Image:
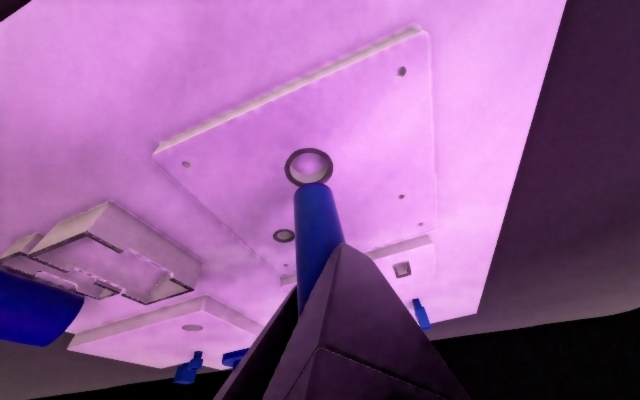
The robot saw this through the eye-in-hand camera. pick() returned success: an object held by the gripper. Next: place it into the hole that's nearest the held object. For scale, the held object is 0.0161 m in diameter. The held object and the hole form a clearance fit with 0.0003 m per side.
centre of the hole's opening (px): (308, 169)
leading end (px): (313, 198)
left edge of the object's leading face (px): (293, 200)
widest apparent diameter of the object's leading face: 40 px
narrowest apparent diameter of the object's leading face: 31 px
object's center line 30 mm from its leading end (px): (322, 259)
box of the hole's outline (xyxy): [289, 153, 327, 184]
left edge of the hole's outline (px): (289, 171)
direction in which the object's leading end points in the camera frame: [-0.12, -0.62, 0.77]
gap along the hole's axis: 17.1 mm
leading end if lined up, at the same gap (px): (311, 194)
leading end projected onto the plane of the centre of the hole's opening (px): (310, 172)
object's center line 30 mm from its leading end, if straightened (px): (320, 264)

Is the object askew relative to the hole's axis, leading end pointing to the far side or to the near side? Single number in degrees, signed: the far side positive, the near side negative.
4

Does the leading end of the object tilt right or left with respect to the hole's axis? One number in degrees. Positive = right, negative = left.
-1

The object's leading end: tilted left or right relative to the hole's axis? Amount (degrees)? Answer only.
left, 1°

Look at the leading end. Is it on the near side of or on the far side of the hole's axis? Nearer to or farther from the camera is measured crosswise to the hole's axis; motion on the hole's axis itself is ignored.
far side

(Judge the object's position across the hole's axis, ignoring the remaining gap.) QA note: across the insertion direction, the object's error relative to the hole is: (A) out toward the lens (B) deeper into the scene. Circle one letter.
B
